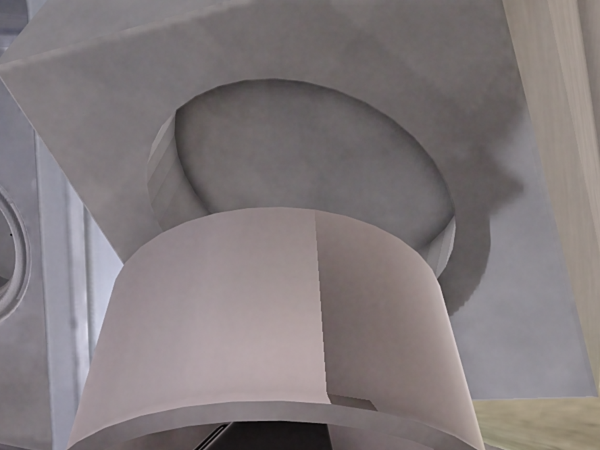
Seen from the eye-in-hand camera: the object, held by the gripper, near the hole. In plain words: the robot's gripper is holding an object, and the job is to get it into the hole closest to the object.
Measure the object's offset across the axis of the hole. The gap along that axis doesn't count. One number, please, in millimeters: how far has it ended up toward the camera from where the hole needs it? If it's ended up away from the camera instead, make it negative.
+5.0 mm

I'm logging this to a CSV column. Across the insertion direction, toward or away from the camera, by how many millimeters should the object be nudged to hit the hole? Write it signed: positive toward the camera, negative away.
-5.0

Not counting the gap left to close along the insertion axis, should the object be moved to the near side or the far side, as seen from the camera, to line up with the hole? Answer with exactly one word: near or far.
far

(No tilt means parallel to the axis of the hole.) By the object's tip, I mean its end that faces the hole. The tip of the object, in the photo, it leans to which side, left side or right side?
left

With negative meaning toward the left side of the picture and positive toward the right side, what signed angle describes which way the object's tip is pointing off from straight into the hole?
-16°

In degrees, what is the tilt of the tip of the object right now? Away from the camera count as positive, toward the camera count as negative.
-3°

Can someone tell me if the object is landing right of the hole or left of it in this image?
It's landing right of it.
